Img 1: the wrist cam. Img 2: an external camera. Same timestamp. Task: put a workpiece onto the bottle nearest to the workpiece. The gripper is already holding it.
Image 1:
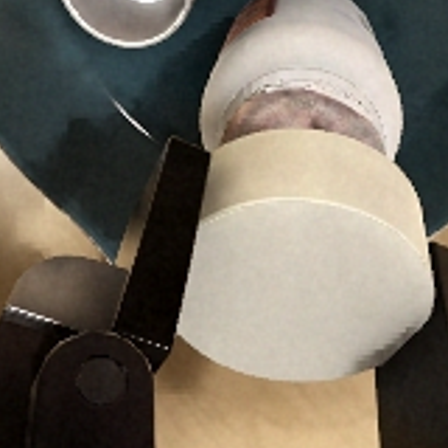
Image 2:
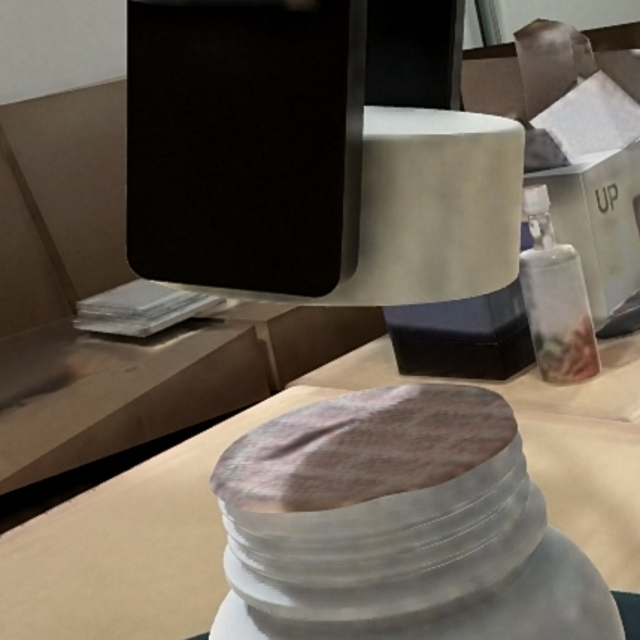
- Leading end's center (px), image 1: (297,225)
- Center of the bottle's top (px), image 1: (298,173)
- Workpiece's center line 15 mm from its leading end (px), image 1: (295,293)
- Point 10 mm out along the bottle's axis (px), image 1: (298,196)
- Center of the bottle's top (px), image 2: (363,439)
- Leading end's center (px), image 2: (321,264)
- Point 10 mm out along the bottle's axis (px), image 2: (345,359)
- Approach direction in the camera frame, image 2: [0.23, 0.96, 0.19]
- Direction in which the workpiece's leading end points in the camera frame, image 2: [-0.02, 0.98, 0.18]
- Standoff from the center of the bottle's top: 21.6 mm
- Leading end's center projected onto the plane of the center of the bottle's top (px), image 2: (360,440)
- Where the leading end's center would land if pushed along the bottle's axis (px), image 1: (298,171)
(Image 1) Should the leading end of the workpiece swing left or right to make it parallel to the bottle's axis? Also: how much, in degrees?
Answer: Left, 1 degree
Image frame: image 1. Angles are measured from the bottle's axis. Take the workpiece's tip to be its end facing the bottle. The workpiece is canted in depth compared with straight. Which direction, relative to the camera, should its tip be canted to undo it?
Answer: Away from the camera
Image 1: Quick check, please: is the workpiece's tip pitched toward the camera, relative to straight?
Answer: Yes
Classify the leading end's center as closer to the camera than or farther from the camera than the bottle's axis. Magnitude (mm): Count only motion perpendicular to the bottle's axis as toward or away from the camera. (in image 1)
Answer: Closer, 0.4 mm
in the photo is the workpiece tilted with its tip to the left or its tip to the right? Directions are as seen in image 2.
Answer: left
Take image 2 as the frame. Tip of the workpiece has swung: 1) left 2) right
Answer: 1
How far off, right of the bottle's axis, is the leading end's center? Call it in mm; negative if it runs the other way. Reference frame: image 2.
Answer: -0.4
